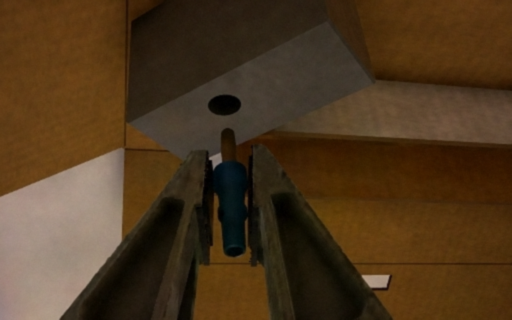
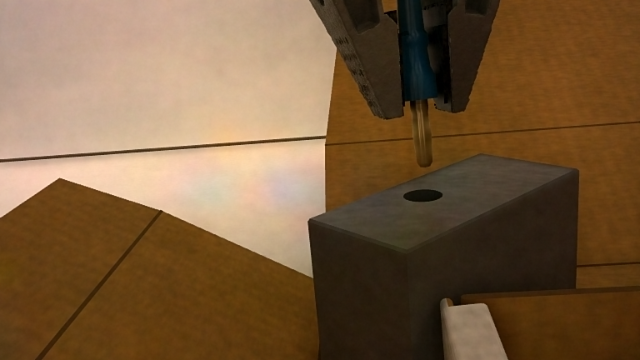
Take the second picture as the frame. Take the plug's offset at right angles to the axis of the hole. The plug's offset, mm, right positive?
0.8 mm

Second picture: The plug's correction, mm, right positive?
-0.8 mm

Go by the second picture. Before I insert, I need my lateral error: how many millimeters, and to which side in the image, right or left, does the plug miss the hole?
0.8 mm, right

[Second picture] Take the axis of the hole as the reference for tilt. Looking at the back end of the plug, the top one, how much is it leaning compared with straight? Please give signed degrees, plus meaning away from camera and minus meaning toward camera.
+9°

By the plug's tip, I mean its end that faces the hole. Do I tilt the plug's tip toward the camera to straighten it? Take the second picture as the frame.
No.

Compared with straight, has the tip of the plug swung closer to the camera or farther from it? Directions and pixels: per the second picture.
closer

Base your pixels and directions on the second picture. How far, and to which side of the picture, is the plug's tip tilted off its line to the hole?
3° to the right

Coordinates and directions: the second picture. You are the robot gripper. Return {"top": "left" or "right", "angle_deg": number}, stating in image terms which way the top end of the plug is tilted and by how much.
{"top": "left", "angle_deg": 3}

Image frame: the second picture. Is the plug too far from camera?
No

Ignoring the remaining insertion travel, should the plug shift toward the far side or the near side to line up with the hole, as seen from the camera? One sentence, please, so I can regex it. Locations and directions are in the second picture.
It should shift toward the far side.

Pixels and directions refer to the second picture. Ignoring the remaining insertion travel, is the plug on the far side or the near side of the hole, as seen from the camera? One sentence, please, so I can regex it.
It is on the near side.
